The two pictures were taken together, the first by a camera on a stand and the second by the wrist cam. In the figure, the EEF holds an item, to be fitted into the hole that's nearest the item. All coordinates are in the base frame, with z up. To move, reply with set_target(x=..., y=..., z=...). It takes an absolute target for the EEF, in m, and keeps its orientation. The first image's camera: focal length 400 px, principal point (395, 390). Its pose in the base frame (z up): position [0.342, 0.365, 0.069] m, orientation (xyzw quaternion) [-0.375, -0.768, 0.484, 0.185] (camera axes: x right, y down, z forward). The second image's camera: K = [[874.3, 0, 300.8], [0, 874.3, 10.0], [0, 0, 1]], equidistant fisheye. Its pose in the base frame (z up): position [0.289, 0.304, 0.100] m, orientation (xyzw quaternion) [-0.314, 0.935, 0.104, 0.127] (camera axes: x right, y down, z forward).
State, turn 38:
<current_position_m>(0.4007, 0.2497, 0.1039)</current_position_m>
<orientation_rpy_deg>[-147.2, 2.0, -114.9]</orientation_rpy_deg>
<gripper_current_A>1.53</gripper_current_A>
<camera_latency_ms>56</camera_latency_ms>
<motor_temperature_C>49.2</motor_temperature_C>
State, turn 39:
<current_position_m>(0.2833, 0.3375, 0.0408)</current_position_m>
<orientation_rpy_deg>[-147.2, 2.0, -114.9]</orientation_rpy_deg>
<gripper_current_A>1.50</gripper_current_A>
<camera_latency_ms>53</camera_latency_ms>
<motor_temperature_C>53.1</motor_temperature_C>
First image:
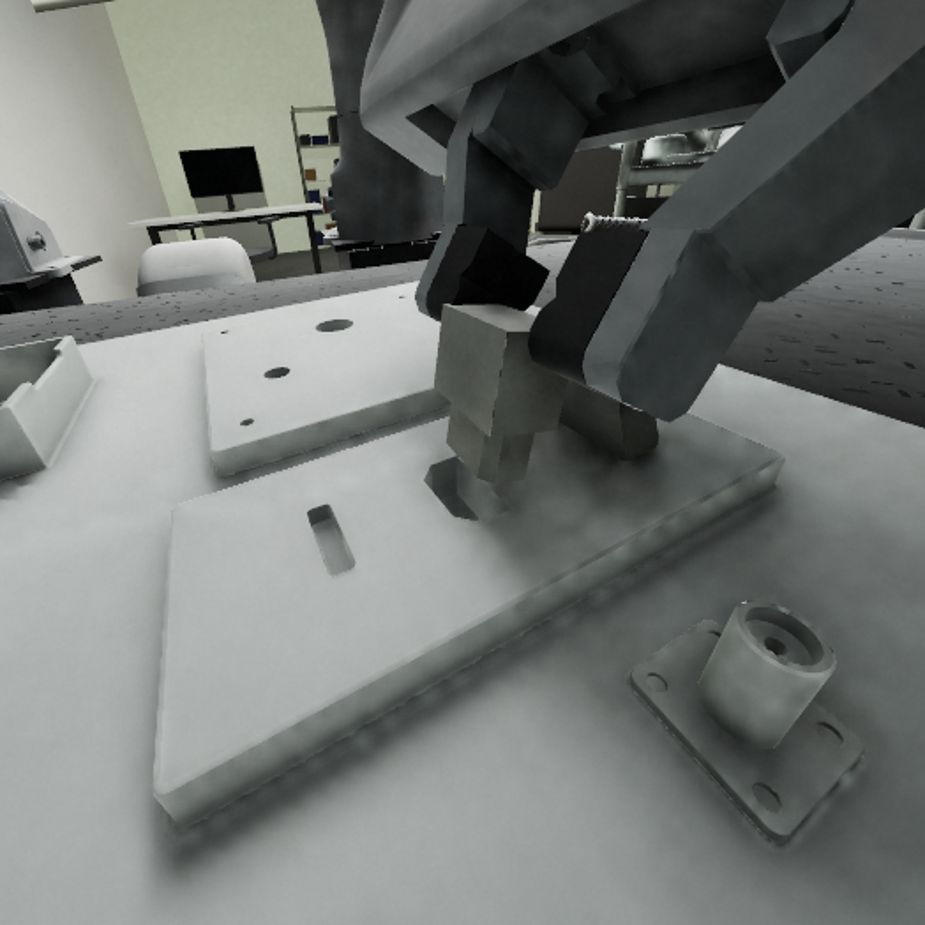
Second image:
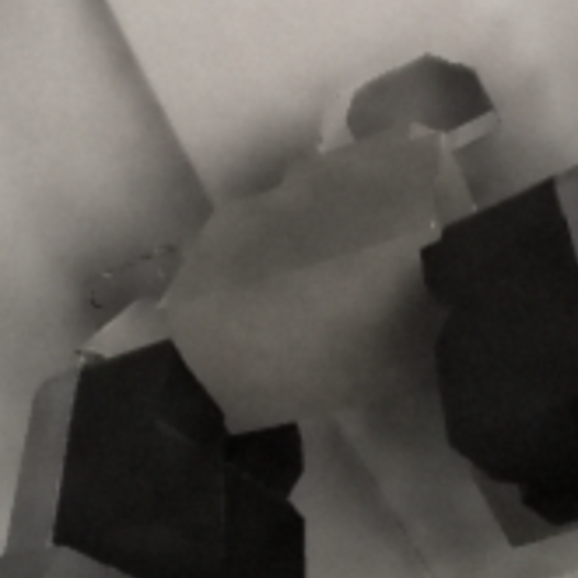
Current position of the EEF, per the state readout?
(0.2833, 0.3375, 0.0408)
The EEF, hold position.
set_target(x=0.2833, y=0.3375, z=0.0408)
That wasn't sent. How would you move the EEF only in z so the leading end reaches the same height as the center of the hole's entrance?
set_target(x=0.2833, y=0.3375, z=0.0321)
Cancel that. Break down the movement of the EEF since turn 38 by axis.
(-0.1174, 0.0878, -0.0631)
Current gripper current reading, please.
1.50 A
